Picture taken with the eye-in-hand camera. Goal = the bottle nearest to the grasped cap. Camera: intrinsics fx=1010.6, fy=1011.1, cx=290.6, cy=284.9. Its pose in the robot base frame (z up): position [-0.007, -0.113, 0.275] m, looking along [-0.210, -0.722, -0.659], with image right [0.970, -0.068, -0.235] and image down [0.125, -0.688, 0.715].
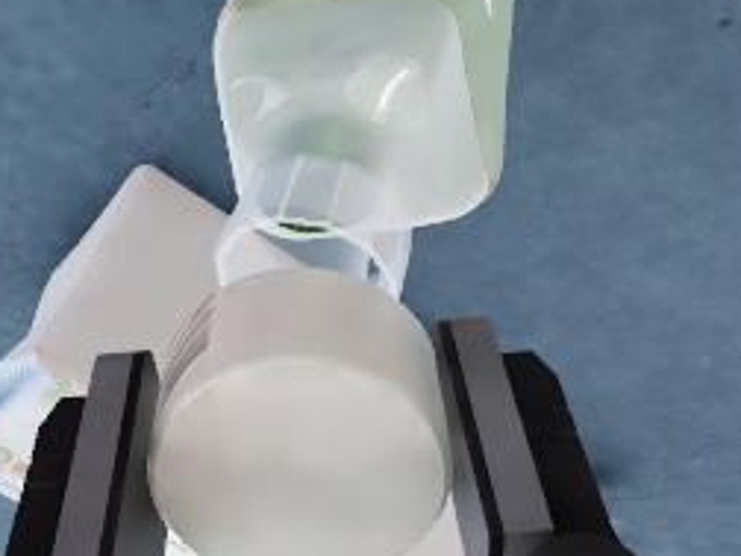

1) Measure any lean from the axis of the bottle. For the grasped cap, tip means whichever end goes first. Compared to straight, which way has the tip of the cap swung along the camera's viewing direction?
Away from the camera
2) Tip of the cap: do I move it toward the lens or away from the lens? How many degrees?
Toward the lens, 19°
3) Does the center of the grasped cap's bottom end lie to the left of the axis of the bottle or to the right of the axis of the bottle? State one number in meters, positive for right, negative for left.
0.0040
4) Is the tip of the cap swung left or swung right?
It's swung left.
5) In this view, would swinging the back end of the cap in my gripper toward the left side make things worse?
No
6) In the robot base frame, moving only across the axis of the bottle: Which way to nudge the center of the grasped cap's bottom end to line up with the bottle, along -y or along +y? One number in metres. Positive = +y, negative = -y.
-0.0162
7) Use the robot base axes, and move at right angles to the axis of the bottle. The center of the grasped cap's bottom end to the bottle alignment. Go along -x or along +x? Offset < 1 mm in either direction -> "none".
-x
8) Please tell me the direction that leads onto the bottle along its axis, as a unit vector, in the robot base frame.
[0.00, 0.00, -1.00]
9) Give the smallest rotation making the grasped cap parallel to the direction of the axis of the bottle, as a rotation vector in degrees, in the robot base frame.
[16, -13, 0]
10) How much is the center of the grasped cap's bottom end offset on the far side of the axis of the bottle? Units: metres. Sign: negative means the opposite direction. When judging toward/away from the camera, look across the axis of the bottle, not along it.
-0.0177
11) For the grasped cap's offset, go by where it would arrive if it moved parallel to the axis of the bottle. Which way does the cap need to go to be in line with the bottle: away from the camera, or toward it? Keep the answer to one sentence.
It needs to go away from the camera.
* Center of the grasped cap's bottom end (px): [301, 388]
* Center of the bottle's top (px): [305, 285]
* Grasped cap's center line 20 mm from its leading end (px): [299, 484]
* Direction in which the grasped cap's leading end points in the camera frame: [0.02, -0.50, 0.87]
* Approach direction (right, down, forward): [0.24, -0.71, 0.66]
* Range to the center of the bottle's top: 17.7 cm
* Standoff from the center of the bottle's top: 0.0341 m
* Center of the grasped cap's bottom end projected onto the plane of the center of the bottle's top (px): [349, 223]
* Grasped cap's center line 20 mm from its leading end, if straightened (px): [264, 511]
